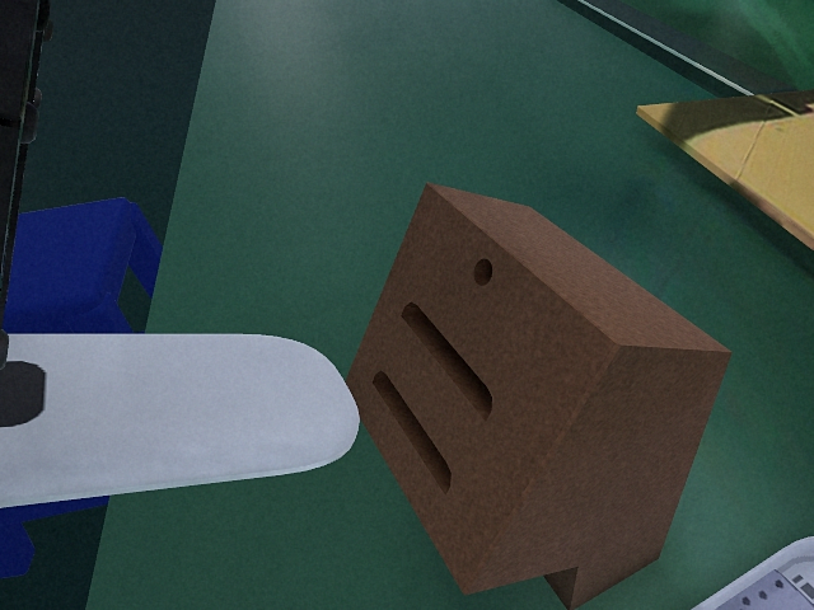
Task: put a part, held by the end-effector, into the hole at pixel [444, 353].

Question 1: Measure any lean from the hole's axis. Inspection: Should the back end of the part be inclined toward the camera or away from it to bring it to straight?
The back end should be inclined 5.4° toward the camera.
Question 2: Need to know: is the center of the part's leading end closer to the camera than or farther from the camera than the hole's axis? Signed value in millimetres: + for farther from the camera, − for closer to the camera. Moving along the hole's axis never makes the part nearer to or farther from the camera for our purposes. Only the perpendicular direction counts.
4
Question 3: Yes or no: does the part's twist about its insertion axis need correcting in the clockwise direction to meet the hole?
Yes
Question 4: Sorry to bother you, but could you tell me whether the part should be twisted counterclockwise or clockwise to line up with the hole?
Clockwise
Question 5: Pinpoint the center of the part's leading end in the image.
x=348, y=389
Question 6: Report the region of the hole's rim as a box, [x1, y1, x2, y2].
[401, 304, 491, 421]
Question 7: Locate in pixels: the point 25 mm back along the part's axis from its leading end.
x=226, y=395
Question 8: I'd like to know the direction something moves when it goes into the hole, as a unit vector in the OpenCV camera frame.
[0.82, 0.08, 0.57]
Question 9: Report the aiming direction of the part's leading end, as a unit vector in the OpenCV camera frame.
[0.87, 0.02, 0.50]
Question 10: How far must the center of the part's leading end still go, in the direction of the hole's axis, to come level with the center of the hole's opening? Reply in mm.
22 mm
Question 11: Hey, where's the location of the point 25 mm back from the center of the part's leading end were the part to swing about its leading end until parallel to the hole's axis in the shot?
x=230, y=390
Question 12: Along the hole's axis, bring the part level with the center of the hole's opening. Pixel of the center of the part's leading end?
x=432, y=389
